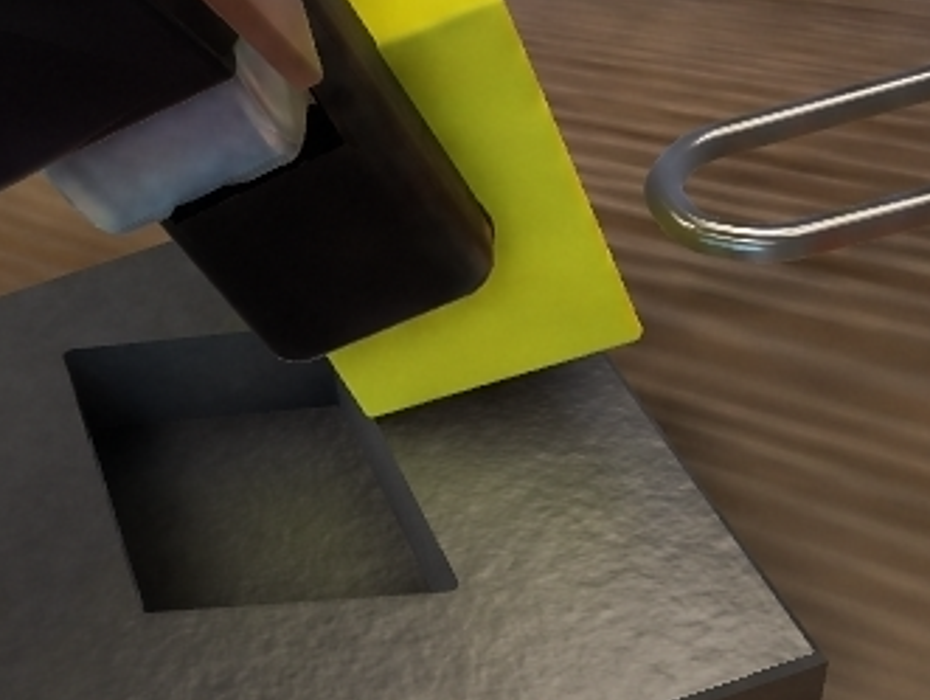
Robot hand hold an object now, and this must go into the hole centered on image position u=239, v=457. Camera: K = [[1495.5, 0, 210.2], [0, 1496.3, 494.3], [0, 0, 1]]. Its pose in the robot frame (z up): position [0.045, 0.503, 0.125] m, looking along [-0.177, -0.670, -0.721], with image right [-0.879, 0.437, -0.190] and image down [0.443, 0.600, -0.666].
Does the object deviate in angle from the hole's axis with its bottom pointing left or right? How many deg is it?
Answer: Right, 17°
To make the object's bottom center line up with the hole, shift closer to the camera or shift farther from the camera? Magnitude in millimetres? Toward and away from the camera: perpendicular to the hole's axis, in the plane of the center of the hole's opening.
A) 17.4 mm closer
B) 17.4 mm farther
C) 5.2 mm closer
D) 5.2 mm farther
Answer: A
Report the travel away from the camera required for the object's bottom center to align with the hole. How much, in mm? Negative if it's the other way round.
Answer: -17.4
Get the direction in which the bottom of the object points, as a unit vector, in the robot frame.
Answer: [-0.28, 0.10, -0.96]
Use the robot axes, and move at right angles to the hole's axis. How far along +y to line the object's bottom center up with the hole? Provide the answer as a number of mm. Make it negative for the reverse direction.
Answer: 6.9
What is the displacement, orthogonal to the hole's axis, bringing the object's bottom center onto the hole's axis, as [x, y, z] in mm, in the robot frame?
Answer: [28.2, 6.9, 0.0]
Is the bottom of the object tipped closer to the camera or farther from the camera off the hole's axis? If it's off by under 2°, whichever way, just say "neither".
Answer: neither
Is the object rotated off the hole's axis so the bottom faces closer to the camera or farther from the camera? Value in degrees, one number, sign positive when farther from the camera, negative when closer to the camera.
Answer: 1
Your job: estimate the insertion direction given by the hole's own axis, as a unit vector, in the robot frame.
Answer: [0.00, 0.00, -1.00]
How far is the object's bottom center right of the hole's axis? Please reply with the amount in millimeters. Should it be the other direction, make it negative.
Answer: 23.2
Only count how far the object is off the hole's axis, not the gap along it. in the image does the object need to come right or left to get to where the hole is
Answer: left
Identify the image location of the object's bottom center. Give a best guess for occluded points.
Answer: (434, 271)
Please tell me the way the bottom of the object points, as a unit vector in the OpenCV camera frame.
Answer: [0.47, 0.57, 0.67]
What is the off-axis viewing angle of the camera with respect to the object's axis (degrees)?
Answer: 50°
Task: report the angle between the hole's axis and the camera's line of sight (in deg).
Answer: 45°
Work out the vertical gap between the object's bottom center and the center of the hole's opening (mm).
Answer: 4.9 mm
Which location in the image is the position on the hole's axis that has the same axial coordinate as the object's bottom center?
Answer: (231, 423)
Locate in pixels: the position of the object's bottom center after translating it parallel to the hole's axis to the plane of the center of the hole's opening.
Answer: (438, 306)
